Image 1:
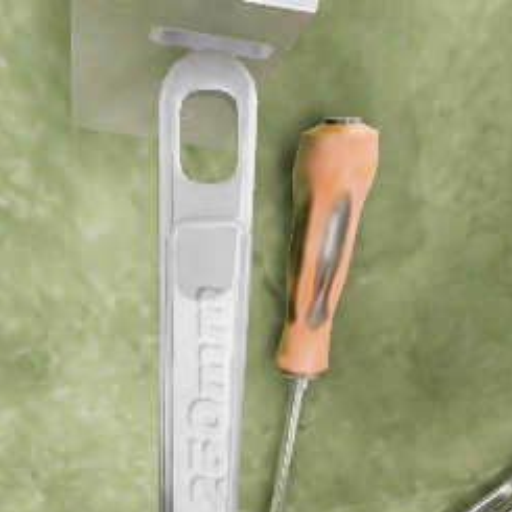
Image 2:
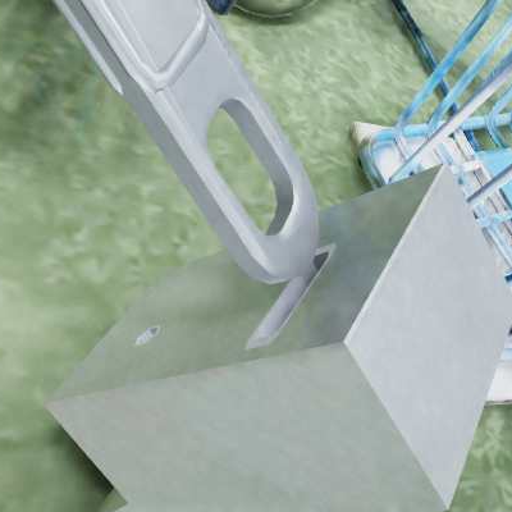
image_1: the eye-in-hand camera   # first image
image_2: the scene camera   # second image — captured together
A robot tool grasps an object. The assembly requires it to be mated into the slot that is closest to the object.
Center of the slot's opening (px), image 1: (211, 43)
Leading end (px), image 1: (208, 52)
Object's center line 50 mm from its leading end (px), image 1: (202, 266)
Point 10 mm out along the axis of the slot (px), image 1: (204, 88)
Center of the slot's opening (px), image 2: (292, 293)
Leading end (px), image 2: (304, 264)
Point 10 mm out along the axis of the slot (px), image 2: (264, 248)
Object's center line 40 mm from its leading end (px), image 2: (175, 58)
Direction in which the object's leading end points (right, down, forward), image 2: [0.58, 0.67, 0.46]
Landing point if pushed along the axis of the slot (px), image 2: (316, 283)
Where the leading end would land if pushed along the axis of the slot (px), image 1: (210, 32)
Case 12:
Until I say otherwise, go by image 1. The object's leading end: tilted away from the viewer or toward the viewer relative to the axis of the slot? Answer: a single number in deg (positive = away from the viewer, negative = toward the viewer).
3.5
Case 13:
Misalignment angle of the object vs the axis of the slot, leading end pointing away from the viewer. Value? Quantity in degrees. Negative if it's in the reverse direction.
3.5
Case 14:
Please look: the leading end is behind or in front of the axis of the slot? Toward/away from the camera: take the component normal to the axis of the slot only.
In front
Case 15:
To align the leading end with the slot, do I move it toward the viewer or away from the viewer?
Away
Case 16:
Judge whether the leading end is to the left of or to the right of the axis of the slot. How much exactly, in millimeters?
Left, 0.4 mm
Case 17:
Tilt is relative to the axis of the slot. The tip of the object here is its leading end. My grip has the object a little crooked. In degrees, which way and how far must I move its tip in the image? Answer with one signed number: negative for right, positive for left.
-7.2°
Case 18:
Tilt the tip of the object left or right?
Right
